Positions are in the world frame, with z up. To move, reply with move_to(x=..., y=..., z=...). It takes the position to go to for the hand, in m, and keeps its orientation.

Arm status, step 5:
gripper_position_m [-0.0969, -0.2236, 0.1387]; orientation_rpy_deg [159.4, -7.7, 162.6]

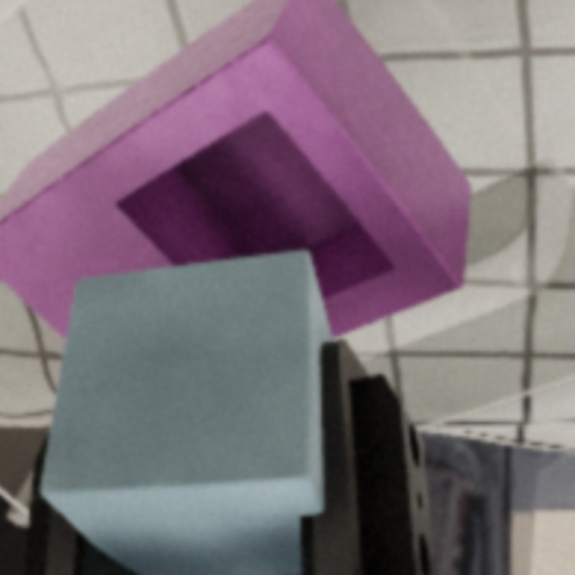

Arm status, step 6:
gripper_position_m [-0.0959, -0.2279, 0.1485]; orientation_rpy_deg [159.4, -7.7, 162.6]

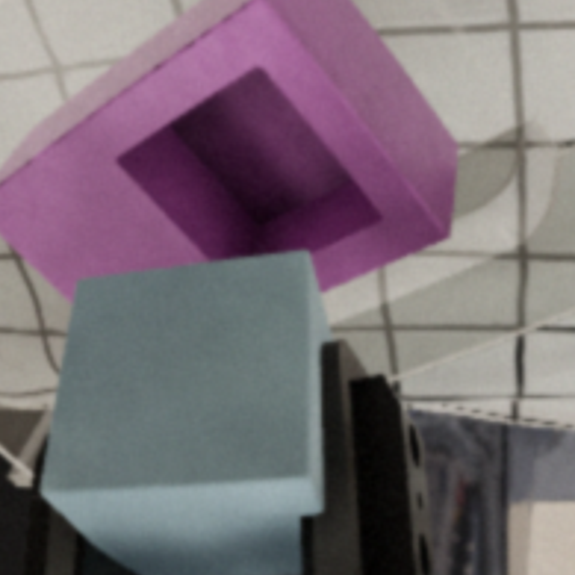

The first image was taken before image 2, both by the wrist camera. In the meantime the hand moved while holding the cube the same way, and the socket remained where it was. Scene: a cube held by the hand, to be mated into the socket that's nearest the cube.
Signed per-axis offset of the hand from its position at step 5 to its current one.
[0.0010, -0.0043, 0.0098]

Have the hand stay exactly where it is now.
move_to(x=-0.0959, y=-0.2279, z=0.1485)

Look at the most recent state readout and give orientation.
[159.4, -7.7, 162.6]
